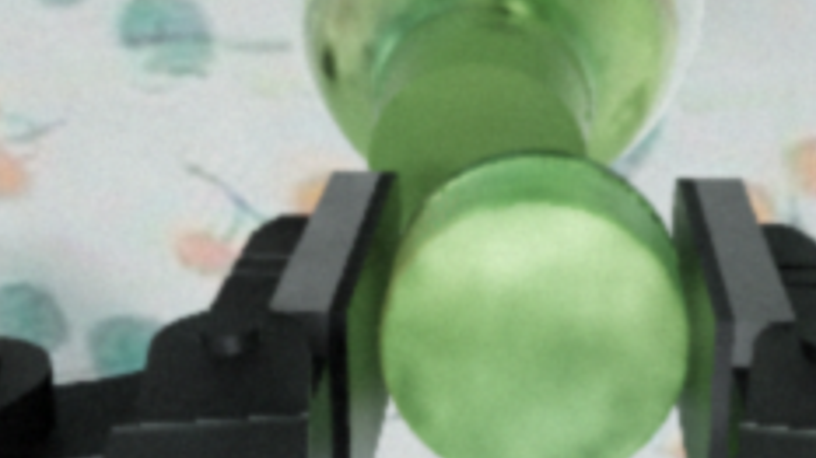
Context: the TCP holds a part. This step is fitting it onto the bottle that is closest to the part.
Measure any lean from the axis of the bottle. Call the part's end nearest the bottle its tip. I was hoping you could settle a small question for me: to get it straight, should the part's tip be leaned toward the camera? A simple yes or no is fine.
Yes
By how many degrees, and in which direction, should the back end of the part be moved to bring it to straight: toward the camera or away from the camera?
10°, away from the camera
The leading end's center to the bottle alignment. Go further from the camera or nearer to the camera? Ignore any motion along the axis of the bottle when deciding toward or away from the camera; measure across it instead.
nearer
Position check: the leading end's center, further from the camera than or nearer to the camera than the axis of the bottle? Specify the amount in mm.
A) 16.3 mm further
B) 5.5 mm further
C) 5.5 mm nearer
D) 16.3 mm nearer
B
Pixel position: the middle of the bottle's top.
x=477, y=165
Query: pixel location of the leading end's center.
x=536, y=285
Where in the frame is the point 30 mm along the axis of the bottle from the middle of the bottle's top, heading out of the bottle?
x=461, y=306
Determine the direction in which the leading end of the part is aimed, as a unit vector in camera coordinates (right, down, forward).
[0.01, -0.21, 0.98]
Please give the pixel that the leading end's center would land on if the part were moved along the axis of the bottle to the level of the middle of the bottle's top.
x=538, y=212
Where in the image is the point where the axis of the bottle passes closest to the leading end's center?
x=469, y=235
